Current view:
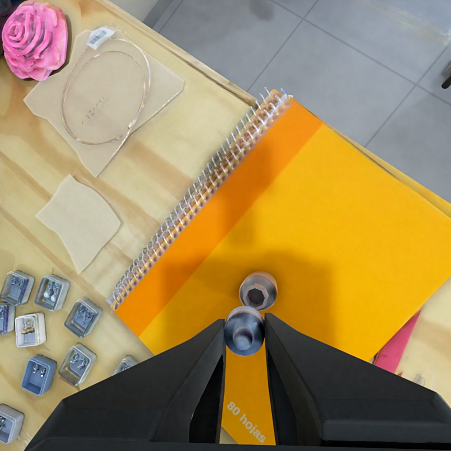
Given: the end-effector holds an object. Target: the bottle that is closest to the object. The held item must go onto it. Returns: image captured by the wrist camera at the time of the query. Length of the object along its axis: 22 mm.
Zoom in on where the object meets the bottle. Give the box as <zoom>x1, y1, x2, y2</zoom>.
<zoom>210, 260, 310, 360</zoom>
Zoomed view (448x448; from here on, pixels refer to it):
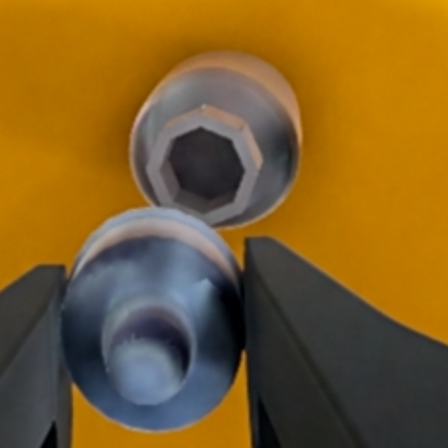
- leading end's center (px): x=158, y=301
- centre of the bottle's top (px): x=202, y=169
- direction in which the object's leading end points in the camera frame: [0.10, 0.13, 0.99]
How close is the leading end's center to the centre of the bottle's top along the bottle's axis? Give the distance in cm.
Unclear when looking along the axis: probably 1.60 to 3.30 cm. A look from the side would settle it.
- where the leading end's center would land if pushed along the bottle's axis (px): x=192, y=231
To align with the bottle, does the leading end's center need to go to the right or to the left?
right
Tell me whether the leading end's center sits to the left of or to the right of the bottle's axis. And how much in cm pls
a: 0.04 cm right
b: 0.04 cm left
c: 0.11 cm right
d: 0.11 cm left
d
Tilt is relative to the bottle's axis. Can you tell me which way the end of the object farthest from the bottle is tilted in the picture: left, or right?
Right
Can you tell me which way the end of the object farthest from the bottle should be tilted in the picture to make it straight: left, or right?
Left
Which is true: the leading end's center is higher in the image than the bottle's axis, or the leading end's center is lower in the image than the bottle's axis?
lower
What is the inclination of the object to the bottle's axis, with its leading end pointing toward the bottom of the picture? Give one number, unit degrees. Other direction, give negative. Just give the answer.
3
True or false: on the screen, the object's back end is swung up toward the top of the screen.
True
